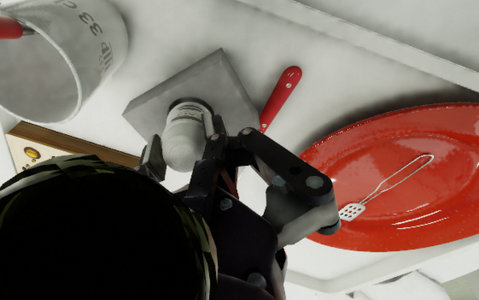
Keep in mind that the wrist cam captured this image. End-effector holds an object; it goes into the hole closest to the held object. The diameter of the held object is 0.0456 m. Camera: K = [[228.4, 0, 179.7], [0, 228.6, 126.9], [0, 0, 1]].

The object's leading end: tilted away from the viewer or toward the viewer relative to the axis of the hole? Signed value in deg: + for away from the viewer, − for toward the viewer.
+20
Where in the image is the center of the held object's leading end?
(189,124)
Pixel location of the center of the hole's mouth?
(190,117)
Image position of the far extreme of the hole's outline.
(187,135)
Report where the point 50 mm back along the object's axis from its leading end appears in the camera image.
(185,145)
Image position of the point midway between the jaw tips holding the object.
(184,132)
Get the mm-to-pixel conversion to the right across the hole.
1.0
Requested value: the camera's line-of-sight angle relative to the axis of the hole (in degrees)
37°
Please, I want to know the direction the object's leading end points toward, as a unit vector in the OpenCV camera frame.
[0.11, -0.33, 0.94]
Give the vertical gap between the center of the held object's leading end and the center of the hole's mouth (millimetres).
10.7 mm
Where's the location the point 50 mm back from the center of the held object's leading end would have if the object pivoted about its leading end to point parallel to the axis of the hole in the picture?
(182,162)
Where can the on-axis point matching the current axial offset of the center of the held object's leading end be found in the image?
(189,123)
